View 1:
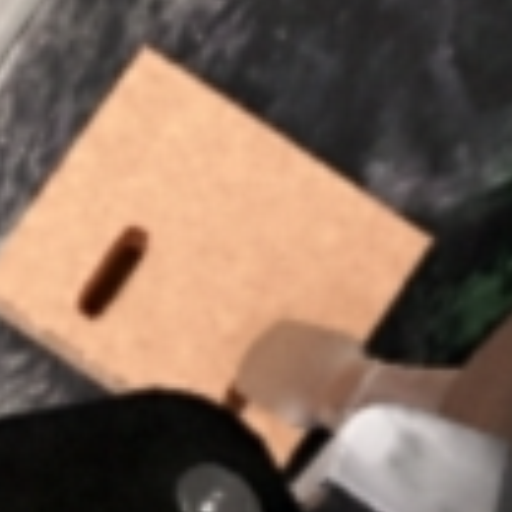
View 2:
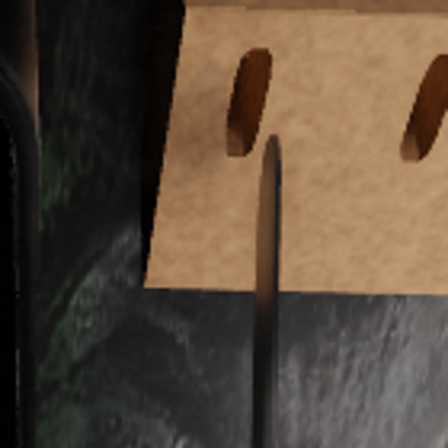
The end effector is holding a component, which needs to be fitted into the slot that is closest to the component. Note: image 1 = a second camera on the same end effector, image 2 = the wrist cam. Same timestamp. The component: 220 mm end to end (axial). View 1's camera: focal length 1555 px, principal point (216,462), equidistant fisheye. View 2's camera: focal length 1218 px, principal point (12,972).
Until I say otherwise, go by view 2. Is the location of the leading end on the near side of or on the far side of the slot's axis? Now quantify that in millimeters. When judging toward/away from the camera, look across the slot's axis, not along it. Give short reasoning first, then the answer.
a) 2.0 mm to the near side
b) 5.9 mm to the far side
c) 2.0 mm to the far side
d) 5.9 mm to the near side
Leading end at (269,151), slot at (247,105)
Gap along the axis ≈ 11.0 mm
Pushed straight in, it lands at (266,110)
Its miss has a component of 9.6 px to the far side
Scale that way ≈ 4.76 px/mm
Offset = 9.6 / 4.76 = 2.0 mm
Final answer: c

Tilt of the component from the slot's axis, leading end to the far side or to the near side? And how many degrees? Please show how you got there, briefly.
If it were straight, the component would be seen about 39° from end-on
It's seen about 31° from end-on
Its back end leans 39 - 31 = 8° to the near side, so its leading end points to the far side
Final answer: Far side, 8°

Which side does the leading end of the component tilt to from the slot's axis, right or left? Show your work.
Leading end at (269,151)
50 mm back along its center line: (266,320)
If it were straight, that would be at (284,353)
The difference has a component of 15.4 px left
At about 5.69 px/mm, that's 15.4 / 5.69 = 2.7 mm
Its back end leans asin(2.7 / 50) = 3° that way, so its leading end points right
Final answer: Right

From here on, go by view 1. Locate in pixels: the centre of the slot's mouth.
(259,370)

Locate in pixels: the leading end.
(252,350)

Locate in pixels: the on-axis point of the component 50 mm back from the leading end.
(286,369)

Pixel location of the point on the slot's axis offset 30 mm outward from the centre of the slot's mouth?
(278,356)

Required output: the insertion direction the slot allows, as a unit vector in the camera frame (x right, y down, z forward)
[-0.09, 0.03, 1.00]

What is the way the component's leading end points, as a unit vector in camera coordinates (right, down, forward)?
[-0.09, -0.14, 0.99]

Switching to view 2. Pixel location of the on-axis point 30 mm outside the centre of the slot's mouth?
(255,220)

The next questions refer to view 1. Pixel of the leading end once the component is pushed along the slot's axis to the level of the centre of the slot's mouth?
(246,355)

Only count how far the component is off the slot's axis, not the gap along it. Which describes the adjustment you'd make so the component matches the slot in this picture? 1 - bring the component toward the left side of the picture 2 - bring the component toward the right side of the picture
2
